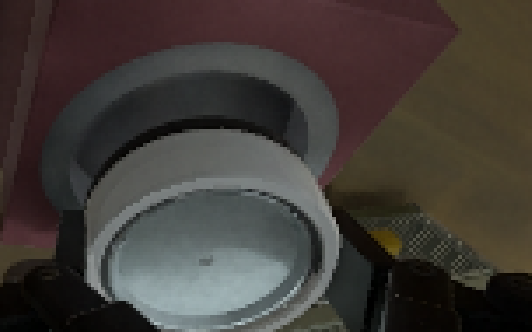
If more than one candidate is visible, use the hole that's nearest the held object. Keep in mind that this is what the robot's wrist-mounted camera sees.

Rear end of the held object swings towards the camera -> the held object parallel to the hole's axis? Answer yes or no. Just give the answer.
No

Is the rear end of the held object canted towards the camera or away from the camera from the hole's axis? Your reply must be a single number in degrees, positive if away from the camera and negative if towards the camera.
-11

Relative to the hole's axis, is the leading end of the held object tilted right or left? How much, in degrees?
1 degree right

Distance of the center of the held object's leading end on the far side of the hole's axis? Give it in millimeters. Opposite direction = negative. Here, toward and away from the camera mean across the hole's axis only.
13

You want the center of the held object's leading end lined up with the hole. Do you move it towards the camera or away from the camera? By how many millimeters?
13 mm towards
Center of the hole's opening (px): (188, 166)
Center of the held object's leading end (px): (196, 209)
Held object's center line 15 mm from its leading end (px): (204, 243)
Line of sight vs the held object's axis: 43 degrees
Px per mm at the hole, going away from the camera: 2.1
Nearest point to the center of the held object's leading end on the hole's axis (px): (192, 183)
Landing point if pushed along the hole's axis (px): (192, 192)
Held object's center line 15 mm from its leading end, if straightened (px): (206, 249)
